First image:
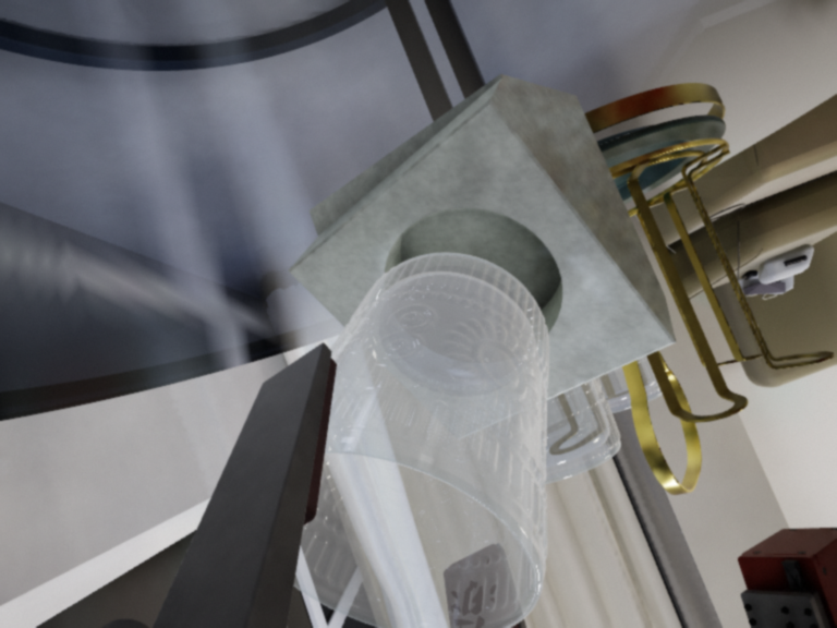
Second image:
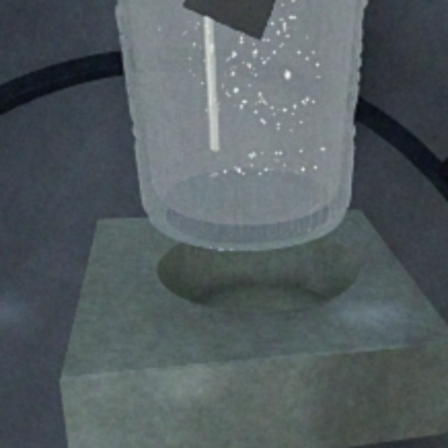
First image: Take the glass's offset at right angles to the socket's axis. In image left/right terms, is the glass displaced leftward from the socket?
Yes
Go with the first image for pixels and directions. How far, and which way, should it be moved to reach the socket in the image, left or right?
1.3 mm right
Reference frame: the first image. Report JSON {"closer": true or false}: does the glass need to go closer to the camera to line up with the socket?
{"closer": true}
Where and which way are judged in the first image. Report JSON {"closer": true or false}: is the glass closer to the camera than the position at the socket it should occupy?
{"closer": false}
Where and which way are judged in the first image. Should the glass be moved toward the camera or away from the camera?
toward the camera
